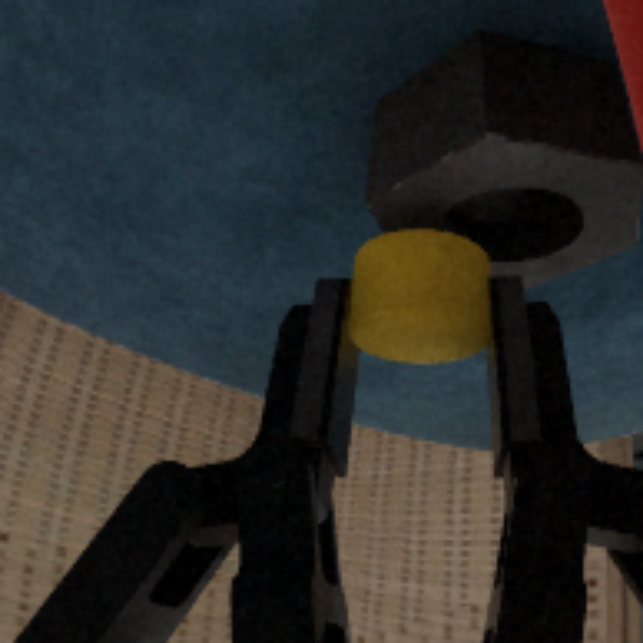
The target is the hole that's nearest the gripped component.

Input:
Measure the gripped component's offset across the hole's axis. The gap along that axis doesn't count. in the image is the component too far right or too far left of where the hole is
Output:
too far left

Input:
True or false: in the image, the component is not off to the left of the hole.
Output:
False

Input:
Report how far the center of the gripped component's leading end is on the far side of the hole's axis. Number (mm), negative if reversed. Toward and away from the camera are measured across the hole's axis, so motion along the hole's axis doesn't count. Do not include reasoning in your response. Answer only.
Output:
5.3

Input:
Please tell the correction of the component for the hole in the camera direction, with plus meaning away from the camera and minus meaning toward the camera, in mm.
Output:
-5.3 mm
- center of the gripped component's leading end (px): x=422, y=263
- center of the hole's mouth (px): x=512, y=228
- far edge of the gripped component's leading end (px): x=426, y=292
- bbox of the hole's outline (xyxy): [439, 187, 584, 262]
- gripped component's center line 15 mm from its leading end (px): x=419, y=326
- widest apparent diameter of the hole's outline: 145 px
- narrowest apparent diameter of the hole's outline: 74 px
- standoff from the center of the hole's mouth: 5.5 mm
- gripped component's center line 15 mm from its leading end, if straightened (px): x=419, y=327
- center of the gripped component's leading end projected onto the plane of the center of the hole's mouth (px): x=423, y=242
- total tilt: 1.4°
